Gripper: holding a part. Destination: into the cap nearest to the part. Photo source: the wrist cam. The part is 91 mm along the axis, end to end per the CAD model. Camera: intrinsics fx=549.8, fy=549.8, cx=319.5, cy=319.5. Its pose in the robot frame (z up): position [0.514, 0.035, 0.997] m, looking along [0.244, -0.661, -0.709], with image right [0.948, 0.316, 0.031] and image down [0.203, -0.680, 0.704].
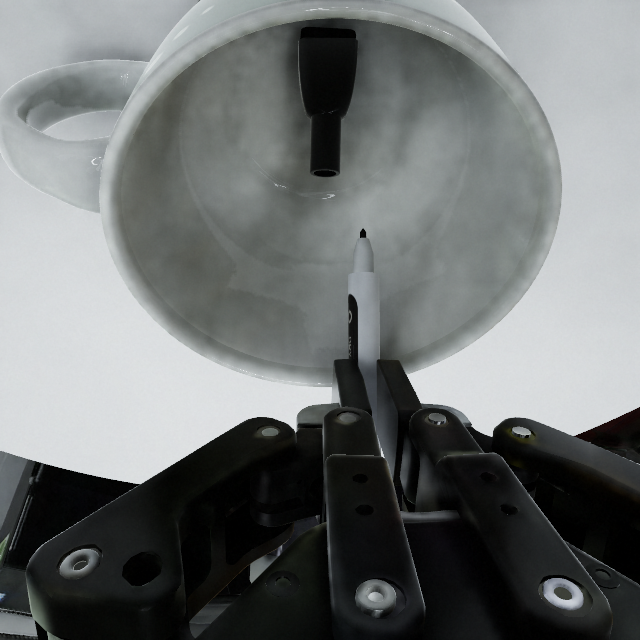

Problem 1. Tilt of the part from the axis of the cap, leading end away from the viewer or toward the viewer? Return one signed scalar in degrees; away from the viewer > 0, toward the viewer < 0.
6.7
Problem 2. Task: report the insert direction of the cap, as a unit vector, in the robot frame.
[-0.18, 0.67, -0.72]
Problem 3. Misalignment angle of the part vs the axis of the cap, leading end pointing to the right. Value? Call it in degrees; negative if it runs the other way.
-1.3
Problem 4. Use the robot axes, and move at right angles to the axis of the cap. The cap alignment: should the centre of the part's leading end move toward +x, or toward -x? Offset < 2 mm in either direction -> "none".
-x
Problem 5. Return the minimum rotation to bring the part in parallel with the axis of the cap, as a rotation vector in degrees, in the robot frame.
[7, 1, 0]
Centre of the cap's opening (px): (324, 173)
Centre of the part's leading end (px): (363, 227)
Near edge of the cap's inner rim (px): (324, 170)
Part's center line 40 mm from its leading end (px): (364, 349)
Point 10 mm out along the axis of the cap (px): (324, 203)
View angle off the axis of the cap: 73.9 degrees
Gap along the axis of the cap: 17.8 mm
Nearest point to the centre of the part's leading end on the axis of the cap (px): (323, 227)
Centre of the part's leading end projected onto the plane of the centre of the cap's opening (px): (364, 173)
